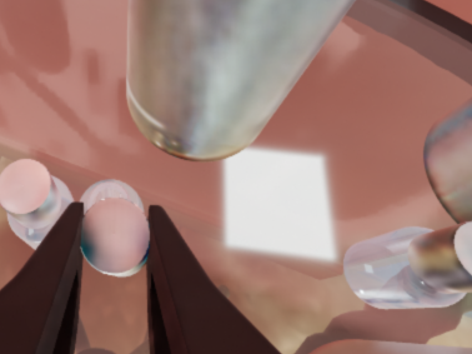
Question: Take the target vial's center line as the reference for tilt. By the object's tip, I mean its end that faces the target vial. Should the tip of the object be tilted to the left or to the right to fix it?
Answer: The tip should be tilted to the left.
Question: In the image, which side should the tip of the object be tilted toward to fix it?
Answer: Left
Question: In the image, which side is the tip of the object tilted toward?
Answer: Right
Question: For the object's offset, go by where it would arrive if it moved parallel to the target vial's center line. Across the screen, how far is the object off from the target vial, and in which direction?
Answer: 3.6 mm to the right
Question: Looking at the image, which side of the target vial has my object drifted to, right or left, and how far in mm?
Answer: Right, 3.6 mm
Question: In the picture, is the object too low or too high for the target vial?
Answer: It's too low in the picture.
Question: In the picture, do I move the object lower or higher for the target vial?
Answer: Move it higher in the picture.
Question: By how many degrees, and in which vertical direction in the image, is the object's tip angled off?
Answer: 3° up
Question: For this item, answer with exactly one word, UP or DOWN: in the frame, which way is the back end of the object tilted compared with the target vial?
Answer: DOWN
